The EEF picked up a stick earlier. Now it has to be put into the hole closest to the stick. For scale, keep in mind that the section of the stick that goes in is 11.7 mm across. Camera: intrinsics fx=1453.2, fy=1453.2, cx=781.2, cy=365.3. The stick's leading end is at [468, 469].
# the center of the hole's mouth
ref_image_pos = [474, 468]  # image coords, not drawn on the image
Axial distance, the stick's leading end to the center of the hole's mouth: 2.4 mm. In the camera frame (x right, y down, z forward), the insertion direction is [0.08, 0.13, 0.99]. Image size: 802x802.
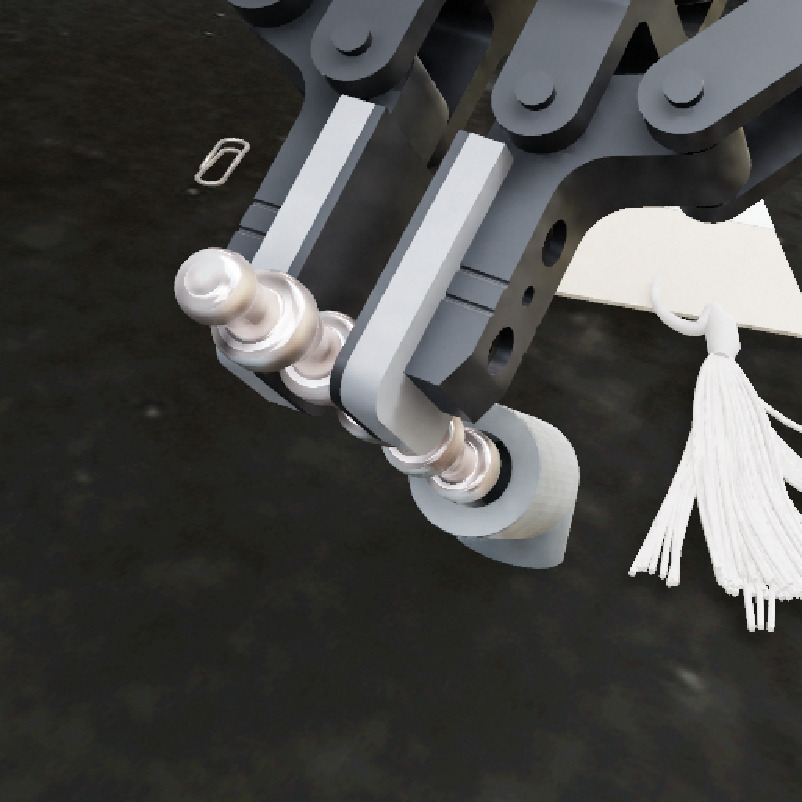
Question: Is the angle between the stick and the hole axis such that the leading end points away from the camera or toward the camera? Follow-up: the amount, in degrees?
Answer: toward, 5.6°
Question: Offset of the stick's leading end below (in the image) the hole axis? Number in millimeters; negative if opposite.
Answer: 0.2
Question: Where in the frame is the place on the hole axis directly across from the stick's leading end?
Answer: [469, 468]
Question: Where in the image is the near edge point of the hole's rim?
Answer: [511, 476]
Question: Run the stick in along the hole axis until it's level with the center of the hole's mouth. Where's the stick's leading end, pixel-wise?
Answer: [472, 469]
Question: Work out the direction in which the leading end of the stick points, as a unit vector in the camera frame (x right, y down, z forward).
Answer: [0.14, 0.30, 0.94]
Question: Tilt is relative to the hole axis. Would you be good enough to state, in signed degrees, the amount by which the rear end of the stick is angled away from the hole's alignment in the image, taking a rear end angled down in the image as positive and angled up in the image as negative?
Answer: -9.6°
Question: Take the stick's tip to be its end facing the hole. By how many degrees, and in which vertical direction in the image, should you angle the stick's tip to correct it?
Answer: 9.6° up
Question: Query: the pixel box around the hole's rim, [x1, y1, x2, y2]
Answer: [436, 430, 511, 507]
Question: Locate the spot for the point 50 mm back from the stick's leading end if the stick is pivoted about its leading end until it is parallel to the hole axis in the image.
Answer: [349, 446]
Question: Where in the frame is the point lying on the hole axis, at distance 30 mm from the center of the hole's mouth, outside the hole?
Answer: [411, 456]
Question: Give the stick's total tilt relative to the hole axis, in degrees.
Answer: 11.1°
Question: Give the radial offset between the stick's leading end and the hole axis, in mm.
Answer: 0.3 mm
